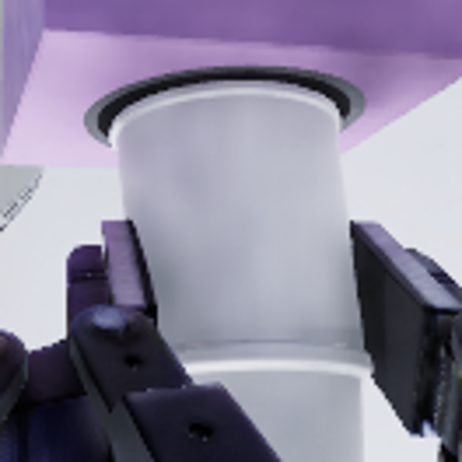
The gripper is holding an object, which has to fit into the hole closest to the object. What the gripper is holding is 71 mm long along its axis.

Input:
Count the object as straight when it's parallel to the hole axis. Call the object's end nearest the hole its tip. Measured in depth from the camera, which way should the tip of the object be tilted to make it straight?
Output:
Toward the camera
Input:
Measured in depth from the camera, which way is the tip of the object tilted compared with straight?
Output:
Away from the camera
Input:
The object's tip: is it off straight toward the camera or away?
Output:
Away, by 3°.
